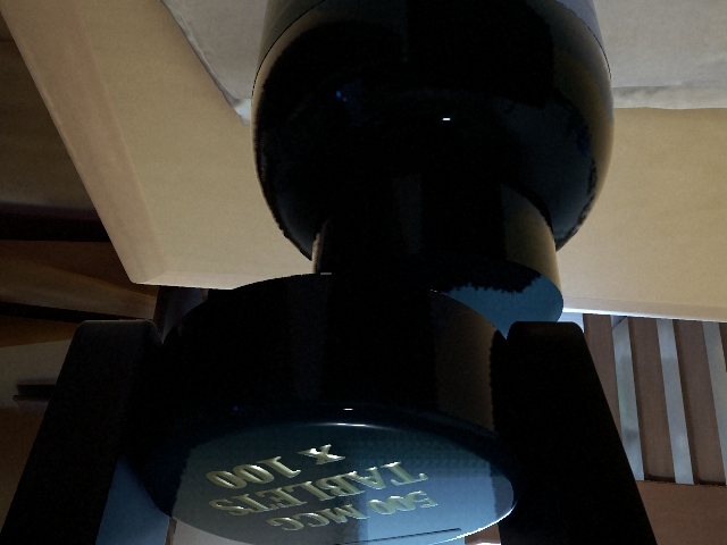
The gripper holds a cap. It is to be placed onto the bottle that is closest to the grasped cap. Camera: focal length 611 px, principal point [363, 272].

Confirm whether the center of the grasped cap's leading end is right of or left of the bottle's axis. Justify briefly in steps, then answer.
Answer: Leading end at [338, 378], bottle at [433, 316]
Gap along the axis ≈ 8.0 mm
Pushed straight on, it lands at [341, 315]
Its miss has a component of 92.4 px left
Scale that way ≈ 8.22 px/mm
Offset = 92.4 / 8.22 = 11.2 mm
So: Left
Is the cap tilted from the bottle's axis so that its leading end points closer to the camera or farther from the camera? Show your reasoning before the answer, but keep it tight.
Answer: Leading end at [338, 378]
10 mm back along its center line: [335, 462]
If it were straight, that would be at [334, 467]
The difference has a component of 3.7 px closer to the camera
At about 2.11 px/mm, that's 3.7 / 2.11 = 1.8 mm
Its back end leans asin(1.8 / 10) = 10° that way, so its leading end points farther from the camera
So: Farther
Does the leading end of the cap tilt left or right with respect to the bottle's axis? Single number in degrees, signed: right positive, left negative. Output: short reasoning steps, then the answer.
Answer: Leading end at [338, 378]
10 mm back along its center line: [335, 462]
If it were straight, that would be at [334, 467]
The difference has a component of 1.9 px right
At about 9.37 px/mm, that's 1.9 / 9.37 = 0.2 mm
Its back end leans asin(0.2 / 10) = 1° that way, so its leading end points left
So: -1
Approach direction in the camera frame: [0.02, -0.87, 0.49]
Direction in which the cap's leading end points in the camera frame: [0.01, -0.77, 0.64]
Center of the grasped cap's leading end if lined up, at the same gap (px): [436, 380]
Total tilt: 10°
